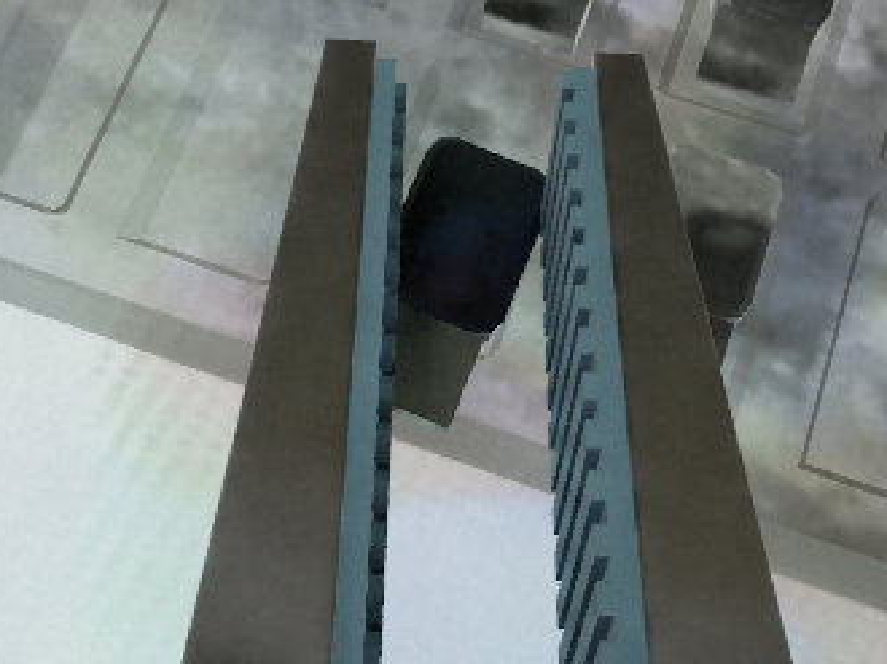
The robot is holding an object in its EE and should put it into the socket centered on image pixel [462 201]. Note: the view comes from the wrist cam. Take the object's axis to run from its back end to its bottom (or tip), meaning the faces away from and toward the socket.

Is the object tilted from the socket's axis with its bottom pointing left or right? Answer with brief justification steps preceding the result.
Bottom at (445, 288)
10 mm back along its center line: (448, 267)
If it were straight, that would be at (441, 260)
The difference has a component of 5.7 px right
At about 9.86 px/mm, that's 5.7 / 9.86 = 0.6 mm
Its back end leans asin(0.6 / 10) = 3° that way, so its bottom points left
Answer: left

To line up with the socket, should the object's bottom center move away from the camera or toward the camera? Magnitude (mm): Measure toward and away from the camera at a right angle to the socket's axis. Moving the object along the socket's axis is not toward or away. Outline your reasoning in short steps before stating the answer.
Bottom at (445, 288), socket at (462, 201)
Gap along the axis ≈ 7.7 mm
Pushed straight in, it lands at (448, 307)
Its miss has a component of 104.4 px toward the camera
Scale that way ≈ 8.22 px/mm
Offset = 104.4 / 8.22 = 12.7 mm
Answer: 12.7 mm away

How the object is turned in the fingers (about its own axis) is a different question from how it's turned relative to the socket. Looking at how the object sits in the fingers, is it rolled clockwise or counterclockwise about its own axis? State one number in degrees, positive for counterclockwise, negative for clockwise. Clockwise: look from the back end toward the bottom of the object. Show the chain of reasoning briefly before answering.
Across its bottom, its midline runs from (384, 264) to (507, 313)
Square in the fingers, that would run from (379, 286) to (511, 291)
So it's rolled about 20° clockwise
Answer: -20
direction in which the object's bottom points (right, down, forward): [-0.03, 0.29, 0.96]
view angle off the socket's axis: 20°
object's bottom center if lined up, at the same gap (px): (460, 177)
